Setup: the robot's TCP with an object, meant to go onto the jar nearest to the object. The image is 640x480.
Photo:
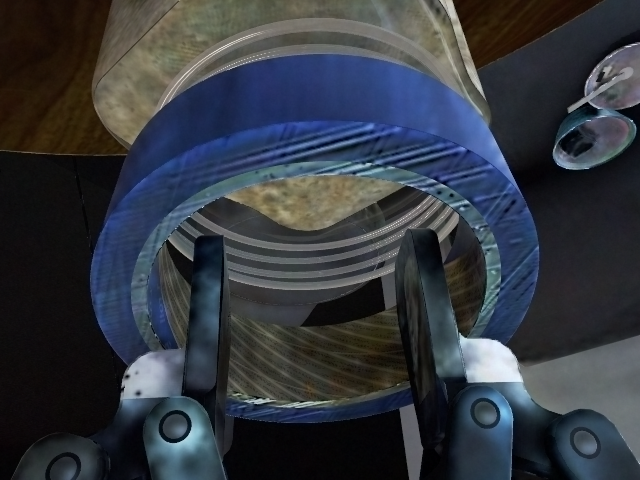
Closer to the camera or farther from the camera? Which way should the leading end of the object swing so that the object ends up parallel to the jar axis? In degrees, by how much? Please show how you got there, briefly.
If it were straight, the object would be seen about 54° from end-on
It's seen about 43° from end-on
Its tail end leans 54 - 43 = 11° closer to the camera, so its leading end points farther from the camera
So: closer, 11 degrees

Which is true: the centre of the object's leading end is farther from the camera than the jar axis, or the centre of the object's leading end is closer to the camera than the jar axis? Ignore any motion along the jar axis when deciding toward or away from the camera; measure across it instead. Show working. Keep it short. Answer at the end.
Leading end at (313, 233), jar at (313, 207)
Gap along the axis ≈ 11.6 mm
Pushed straight on, it lands at (311, 198)
Its miss has a component of 9.2 px closer to the camera
Scale that way ≈ 2.37 px/mm
Offset = 9.2 / 2.37 = 3.9 mm
So: closer

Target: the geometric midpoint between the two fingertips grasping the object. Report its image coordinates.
(314, 245)

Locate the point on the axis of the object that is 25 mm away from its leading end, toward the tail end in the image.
(319, 309)

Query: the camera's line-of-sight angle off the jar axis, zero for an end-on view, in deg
51 degrees

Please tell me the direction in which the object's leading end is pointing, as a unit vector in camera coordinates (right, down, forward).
[-0.06, -0.68, 0.73]
